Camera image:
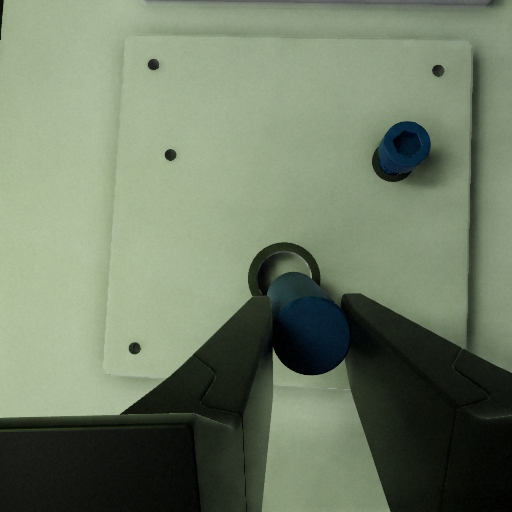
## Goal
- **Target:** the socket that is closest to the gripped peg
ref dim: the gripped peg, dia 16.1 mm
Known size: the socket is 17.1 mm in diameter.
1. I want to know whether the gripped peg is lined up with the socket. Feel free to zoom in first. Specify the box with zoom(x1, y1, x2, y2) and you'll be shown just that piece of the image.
zoom(220, 220, 360, 360)
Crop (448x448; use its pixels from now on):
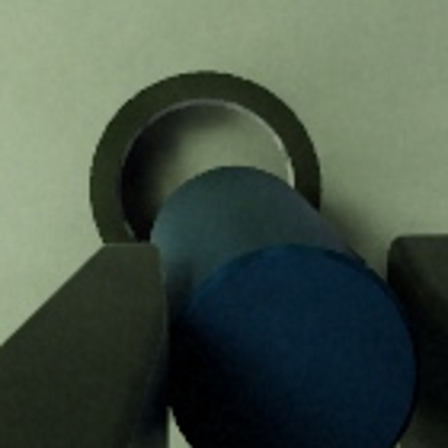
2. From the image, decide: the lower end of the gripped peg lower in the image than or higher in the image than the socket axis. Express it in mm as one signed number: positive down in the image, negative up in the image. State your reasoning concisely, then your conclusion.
Leading end at [234, 250], socket at [204, 187]
Gap along the axis ≈ 2.5 mm
Pushed straight in, it lands at [234, 249]
Its miss has a component of 62.7 px down in the image
Scale that way ≈ 10.44 px/mm
Offset = 62.7 / 10.44 = 6.0 mm
Answer: 6.0
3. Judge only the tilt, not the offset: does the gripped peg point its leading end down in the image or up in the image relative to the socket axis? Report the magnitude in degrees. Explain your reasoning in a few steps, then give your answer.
Leading end at [234, 250]
30 mm back along its center line: [265, 313]
If it were straight, that would be at [243, 259]
The difference has a component of 53.9 px down in the image
At about 13.44 px/mm, that's 53.9 / 13.44 = 4.0 mm
Its top leans asin(4.0 / 30) = 8° that way, so its leading end points up in the image
Answer: Up, 8°
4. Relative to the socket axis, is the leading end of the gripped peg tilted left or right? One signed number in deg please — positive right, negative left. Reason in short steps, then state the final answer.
Leading end at [234, 250]
30 mm back along its center line: [265, 313]
If it were straight, that would be at [243, 259]
The difference has a component of 21.9 px right
At about 13.42 px/mm, that's 21.9 / 13.42 = 1.6 mm
Its top leans asin(1.6 / 30) = 3° that way, so its leading end points left
Answer: -3
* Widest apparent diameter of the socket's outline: 179 px
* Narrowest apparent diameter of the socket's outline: 177 px
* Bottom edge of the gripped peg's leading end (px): [234, 334]
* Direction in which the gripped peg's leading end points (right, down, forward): [0.00, -0.07, 1.00]
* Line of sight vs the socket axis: 1°
